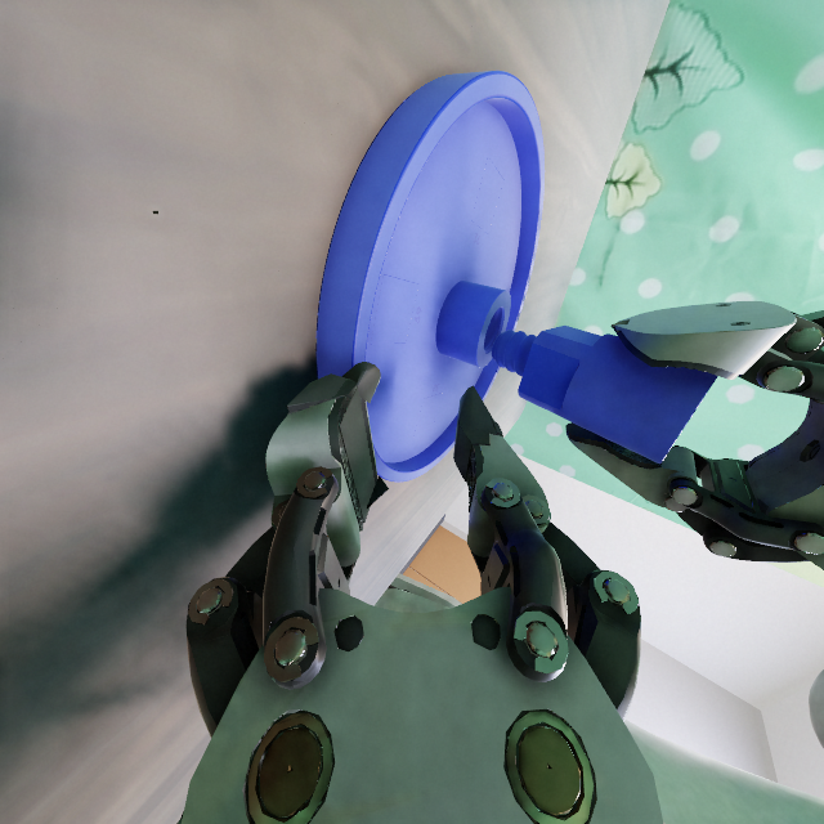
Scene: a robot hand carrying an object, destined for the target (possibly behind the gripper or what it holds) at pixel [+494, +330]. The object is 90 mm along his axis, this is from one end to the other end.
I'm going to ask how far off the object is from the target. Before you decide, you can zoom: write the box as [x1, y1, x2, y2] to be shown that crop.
[440, 250, 670, 480]
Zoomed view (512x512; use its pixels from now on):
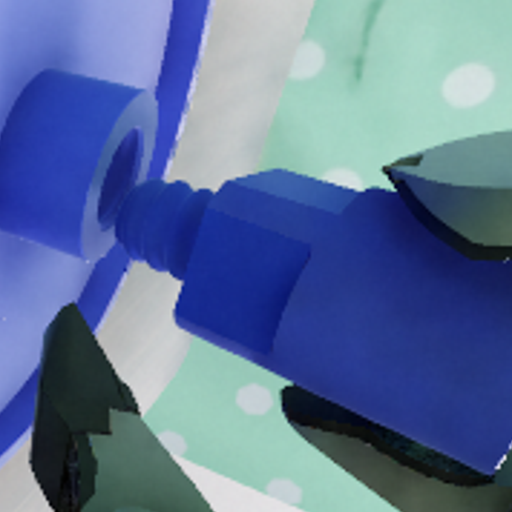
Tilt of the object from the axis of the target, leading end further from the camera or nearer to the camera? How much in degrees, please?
14° further
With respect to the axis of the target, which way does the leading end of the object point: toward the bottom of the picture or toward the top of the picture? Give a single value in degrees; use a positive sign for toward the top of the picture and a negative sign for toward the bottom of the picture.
3
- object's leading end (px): (133, 212)
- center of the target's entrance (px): (120, 180)
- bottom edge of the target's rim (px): (103, 230)
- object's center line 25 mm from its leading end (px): (223, 246)
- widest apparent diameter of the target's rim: 107 px
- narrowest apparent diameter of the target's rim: 30 px
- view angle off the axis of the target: 73°
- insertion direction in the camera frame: [-0.82, -0.38, 0.42]
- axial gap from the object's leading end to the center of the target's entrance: 5.4 mm
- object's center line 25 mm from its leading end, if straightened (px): (232, 242)
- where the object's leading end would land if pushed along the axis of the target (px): (114, 206)
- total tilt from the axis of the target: 14°
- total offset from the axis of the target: 7.0 mm
